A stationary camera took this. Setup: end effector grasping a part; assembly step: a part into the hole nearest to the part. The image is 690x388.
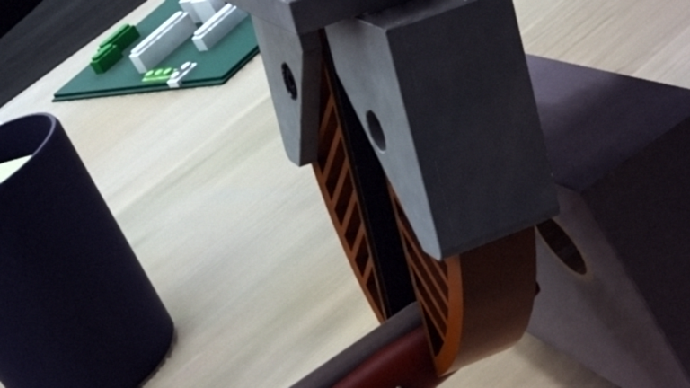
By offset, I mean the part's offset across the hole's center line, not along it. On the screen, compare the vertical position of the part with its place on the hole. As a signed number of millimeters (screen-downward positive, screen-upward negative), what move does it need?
-2.4 mm
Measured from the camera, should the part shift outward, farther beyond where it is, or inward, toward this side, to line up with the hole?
Outward
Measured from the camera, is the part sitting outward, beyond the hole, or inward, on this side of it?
Inward
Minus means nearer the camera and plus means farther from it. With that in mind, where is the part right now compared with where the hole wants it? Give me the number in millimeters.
-6.6 mm
